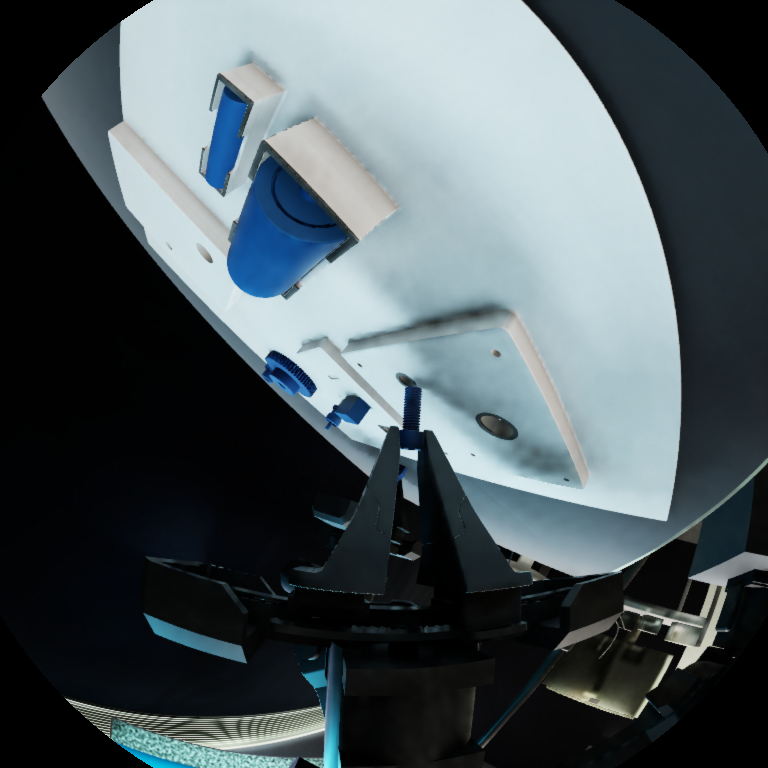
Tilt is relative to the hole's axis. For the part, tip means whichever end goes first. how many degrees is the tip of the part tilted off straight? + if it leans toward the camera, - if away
+6°

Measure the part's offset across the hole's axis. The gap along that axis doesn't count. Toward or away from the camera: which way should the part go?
Away from the camera

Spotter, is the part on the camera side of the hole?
Yes

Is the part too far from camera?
No

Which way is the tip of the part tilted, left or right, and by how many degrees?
Left, 29 degrees

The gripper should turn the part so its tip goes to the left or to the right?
So the tip goes to the right.

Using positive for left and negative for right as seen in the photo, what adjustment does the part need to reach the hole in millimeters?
+4.9 mm
